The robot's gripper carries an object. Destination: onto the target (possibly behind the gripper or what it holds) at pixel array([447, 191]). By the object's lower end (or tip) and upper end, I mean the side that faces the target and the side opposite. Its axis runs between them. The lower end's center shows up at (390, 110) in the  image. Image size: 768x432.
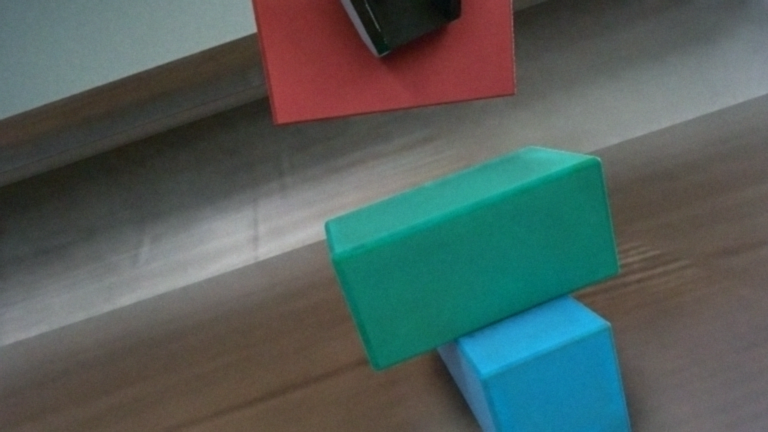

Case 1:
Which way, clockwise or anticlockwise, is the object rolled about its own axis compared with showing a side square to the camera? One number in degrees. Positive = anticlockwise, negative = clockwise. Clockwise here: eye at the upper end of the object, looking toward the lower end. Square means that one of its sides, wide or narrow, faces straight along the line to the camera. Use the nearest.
8
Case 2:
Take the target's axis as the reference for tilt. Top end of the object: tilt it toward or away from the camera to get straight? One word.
toward
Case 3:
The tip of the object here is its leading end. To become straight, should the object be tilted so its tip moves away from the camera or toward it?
It should be tilted so its tip moves away from the camera.
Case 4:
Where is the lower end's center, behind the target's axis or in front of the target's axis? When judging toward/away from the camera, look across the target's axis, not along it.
Behind
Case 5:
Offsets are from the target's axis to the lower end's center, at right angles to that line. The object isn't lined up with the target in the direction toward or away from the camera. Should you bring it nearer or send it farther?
Nearer
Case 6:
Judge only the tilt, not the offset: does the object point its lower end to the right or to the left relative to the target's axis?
Left
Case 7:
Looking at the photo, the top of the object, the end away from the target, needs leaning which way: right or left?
left
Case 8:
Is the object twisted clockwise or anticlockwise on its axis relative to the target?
Clockwise
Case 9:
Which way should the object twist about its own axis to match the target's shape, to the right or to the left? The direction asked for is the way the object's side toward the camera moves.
Right
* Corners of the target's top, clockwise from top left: (321, 221), (531, 143), (605, 154), (328, 259)
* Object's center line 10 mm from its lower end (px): (386, 72)
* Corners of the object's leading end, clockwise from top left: (274, 126), (285, 123), (478, 98), (517, 94)
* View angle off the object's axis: 89°
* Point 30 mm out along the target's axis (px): (410, 62)
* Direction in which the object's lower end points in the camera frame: [0.12, 0.96, 0.25]
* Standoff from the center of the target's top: 20.2 mm
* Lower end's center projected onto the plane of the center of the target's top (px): (411, 177)
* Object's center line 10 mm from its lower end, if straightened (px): (379, 74)
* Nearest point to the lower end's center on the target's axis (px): (423, 107)
